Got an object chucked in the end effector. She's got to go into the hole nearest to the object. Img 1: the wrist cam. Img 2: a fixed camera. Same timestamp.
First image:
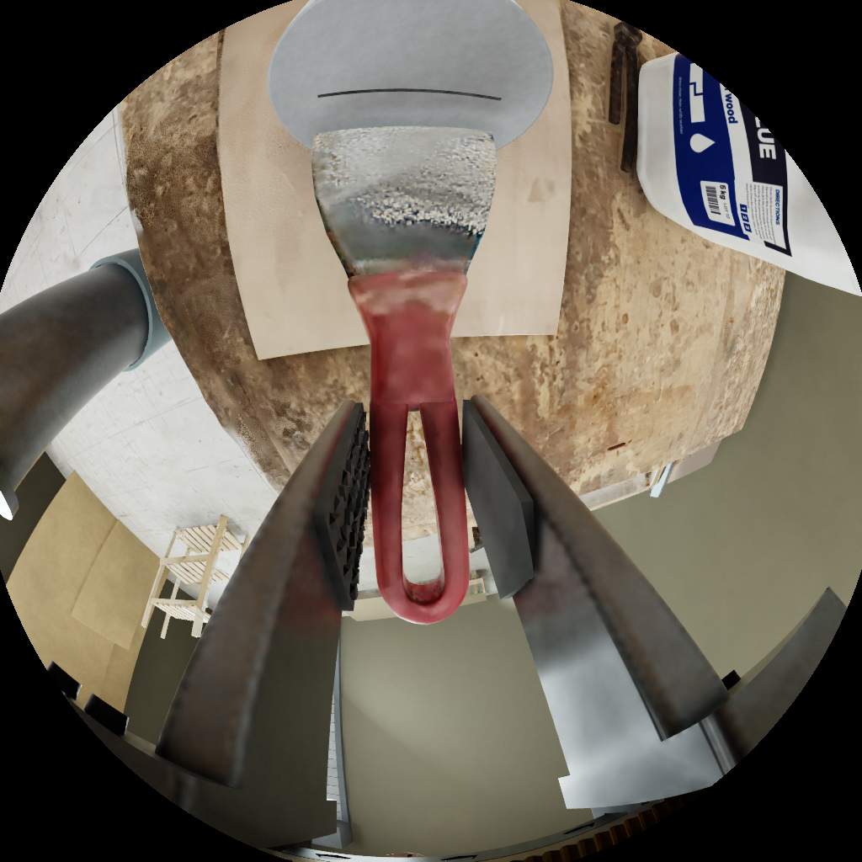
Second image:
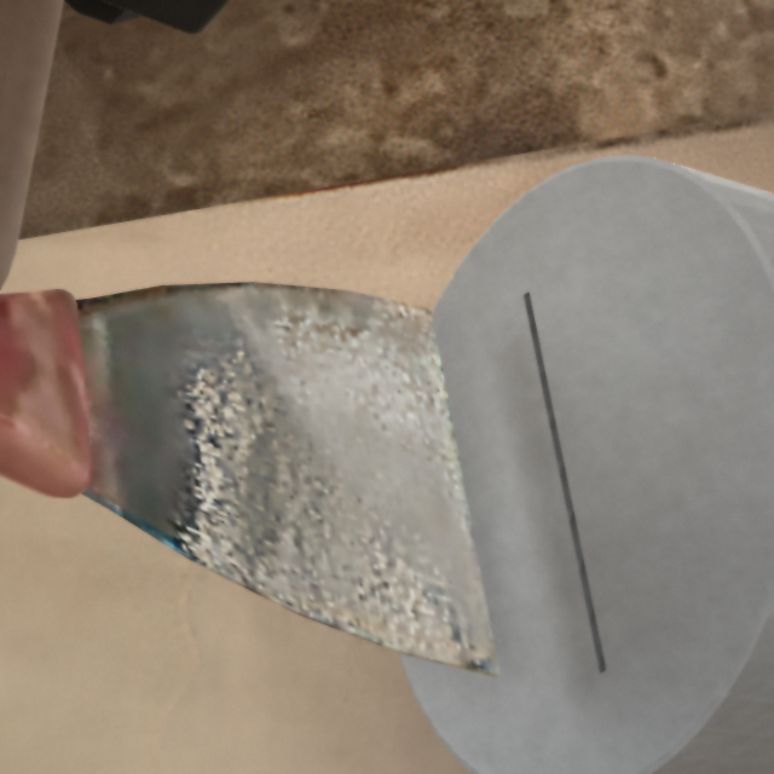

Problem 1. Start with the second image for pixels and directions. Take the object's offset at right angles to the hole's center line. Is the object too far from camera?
Yes
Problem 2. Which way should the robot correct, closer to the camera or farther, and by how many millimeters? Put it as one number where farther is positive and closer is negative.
-13.2 mm
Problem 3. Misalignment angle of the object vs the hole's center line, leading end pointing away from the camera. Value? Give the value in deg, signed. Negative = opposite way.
3
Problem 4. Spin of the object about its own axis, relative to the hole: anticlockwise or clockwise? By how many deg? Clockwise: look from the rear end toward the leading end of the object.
1 degree anticlockwise
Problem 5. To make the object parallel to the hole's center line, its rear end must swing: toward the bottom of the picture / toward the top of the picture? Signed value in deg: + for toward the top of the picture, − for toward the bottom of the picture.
-3
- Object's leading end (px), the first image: (403,126)
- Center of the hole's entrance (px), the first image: (410,90)
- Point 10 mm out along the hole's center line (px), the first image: (411,100)
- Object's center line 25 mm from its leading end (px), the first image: (404,156)
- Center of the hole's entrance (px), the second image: (562,473)
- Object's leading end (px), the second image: (462,483)
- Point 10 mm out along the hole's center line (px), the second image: (522,465)
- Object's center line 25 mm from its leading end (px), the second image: (361,460)
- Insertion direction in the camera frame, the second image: [0.82, 0.16, 0.54]
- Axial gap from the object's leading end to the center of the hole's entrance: 13.8 mm
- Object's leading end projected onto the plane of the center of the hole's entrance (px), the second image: (517,492)
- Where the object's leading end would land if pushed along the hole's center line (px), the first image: (403,111)
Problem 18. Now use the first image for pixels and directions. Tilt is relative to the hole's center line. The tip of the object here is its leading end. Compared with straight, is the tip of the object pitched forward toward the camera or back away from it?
The tip is pitched back away from the camera.
